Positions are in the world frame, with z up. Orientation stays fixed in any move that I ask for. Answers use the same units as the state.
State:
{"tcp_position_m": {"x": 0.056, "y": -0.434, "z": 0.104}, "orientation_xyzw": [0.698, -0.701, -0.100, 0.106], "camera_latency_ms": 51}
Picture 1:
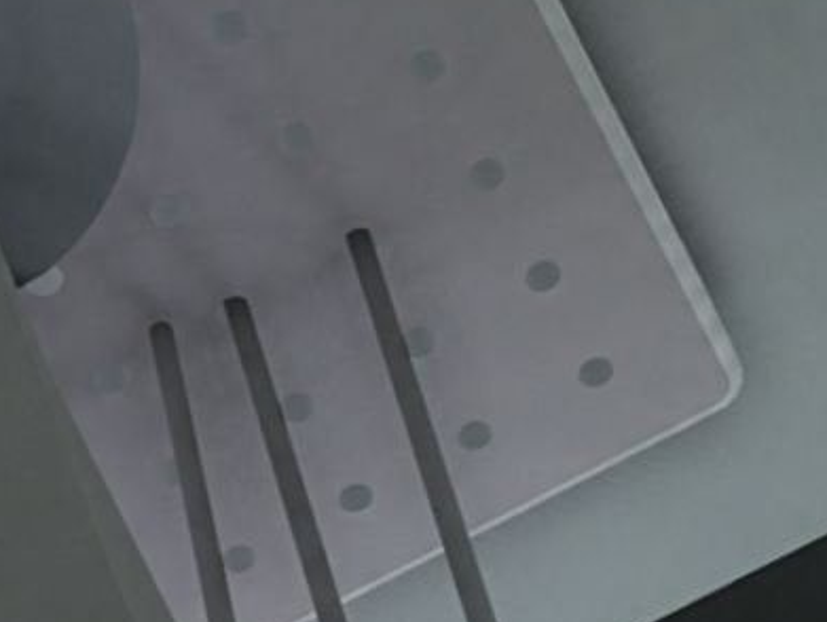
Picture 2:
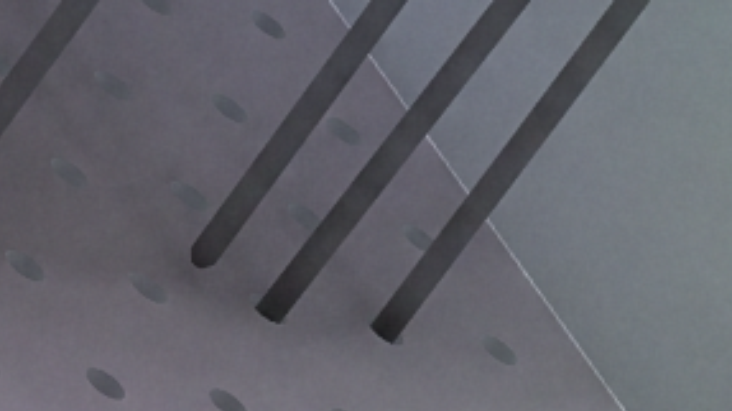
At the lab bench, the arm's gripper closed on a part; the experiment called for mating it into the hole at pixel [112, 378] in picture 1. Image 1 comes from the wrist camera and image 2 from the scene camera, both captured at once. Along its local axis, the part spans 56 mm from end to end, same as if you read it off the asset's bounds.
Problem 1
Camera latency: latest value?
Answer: 51 ms
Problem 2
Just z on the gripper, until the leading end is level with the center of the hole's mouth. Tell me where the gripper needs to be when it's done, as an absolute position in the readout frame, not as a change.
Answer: {"x": 0.056, "y": -0.434, "z": 0.103}
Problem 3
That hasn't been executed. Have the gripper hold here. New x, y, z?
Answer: {"x": 0.056, "y": -0.434, "z": 0.104}
